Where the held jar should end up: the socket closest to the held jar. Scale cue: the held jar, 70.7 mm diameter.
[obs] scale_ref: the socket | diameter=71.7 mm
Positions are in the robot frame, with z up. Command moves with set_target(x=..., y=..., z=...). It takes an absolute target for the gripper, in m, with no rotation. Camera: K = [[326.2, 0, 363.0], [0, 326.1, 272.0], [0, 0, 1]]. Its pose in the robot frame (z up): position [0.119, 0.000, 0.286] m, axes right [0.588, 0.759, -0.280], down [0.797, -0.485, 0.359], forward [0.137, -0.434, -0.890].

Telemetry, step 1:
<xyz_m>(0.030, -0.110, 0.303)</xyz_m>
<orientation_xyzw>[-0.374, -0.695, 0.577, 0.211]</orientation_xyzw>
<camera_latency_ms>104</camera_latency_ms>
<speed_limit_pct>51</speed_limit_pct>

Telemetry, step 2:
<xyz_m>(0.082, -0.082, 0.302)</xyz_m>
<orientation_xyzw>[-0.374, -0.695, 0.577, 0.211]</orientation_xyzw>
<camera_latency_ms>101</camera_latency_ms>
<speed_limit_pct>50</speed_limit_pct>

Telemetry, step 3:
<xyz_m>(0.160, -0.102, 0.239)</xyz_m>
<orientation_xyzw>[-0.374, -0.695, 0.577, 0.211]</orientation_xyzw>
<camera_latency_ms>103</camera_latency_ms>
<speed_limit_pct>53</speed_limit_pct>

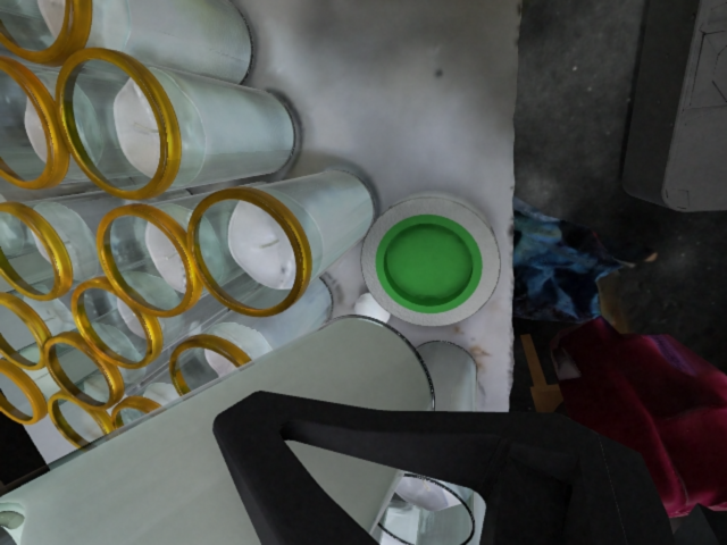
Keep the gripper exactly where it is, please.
set_target(x=0.160, y=-0.102, z=0.239)
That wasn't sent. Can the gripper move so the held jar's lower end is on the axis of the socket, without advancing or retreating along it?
set_target(x=0.157, y=-0.081, z=0.239)
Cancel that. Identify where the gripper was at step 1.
(0.030, -0.110, 0.303)
